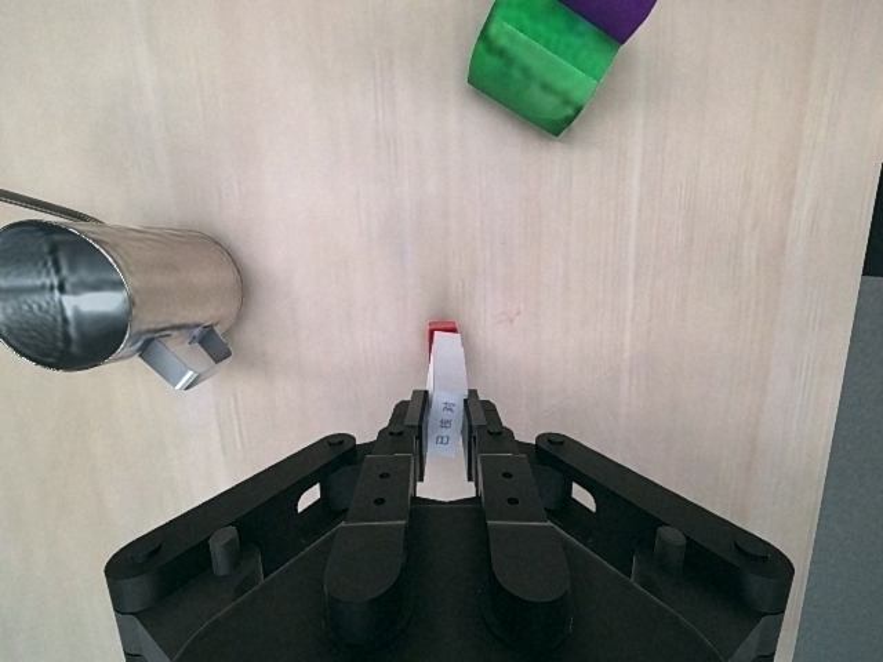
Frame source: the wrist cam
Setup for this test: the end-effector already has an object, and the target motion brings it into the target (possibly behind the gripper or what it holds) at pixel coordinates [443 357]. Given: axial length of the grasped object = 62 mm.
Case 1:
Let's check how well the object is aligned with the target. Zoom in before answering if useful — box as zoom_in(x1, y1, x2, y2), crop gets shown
zoom_in(380, 280, 560, 460)
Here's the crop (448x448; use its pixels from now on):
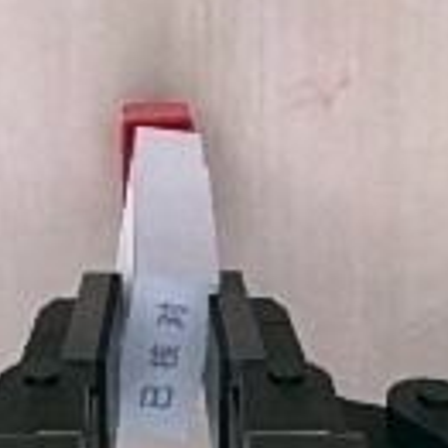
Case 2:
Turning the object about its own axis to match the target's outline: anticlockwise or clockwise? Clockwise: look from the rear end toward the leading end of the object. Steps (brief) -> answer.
Across its leading end, its midline runs from [126, 192] to [189, 200]
Matched to the target, that would run from [126, 196] to [189, 195]
So it's rolled about 9° clockwise
=> Anticlockwise
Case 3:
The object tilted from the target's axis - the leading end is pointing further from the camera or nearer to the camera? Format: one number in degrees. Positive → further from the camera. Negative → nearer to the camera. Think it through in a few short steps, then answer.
If it were straight, the object would be seen about 16° from end-on
It's seen about 27° from end-on
Its rear end leans 27 - 16 = 11° further from the camera, so its leading end points nearer to the camera
=> -11
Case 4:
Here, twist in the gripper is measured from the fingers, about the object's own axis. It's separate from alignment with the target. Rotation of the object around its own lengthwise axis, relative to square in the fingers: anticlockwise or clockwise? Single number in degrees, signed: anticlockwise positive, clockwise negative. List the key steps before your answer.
Across its leading end, its midline runs from [126, 192] to [189, 200]
Square in the fingers, that would run from [126, 196] to [189, 195]
So it's rolled about 8° clockwise
=> -8
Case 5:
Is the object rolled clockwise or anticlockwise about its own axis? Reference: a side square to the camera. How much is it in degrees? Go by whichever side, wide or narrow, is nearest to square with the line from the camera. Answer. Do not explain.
10 degrees clockwise
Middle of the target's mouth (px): [159, 193]
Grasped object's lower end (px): [158, 196]
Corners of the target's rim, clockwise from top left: [124, 122], [190, 121], [192, 261], [128, 262]
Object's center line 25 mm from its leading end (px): [159, 250]
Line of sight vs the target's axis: 16 degrees
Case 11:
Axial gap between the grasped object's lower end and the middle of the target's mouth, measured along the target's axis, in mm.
Unclear at this size: roughly 0 to 10 mm. A closer look would settle it.
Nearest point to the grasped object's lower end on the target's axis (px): [159, 197]
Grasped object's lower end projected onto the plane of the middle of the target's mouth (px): [157, 191]
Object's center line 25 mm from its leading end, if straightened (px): [160, 229]
